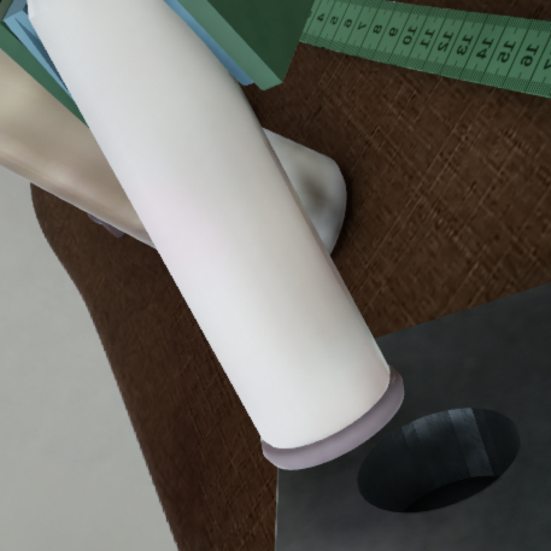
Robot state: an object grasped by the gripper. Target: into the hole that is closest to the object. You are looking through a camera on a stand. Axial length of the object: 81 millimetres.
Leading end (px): (337, 422)
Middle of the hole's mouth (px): (438, 457)
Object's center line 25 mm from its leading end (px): (256, 279)
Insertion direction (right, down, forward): [0.28, 0.85, 0.45]
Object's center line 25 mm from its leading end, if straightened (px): (278, 274)
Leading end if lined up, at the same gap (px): (422, 413)
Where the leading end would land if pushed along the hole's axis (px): (354, 465)
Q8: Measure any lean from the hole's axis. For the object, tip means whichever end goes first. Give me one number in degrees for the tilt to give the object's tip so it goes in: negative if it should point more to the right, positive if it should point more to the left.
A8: +7°
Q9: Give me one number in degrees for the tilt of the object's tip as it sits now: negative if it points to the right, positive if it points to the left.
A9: -7°
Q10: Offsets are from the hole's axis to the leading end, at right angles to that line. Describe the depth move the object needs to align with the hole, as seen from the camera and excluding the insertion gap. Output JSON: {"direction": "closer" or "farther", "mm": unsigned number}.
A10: {"direction": "closer", "mm": 6.7}
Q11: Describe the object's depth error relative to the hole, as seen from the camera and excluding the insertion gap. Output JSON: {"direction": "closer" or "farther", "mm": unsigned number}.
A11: {"direction": "farther", "mm": 6.7}
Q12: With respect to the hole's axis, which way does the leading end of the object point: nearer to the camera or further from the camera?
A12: Nearer
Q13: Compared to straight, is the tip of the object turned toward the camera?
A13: Yes
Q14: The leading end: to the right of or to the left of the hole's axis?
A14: Left
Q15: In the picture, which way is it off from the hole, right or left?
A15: left
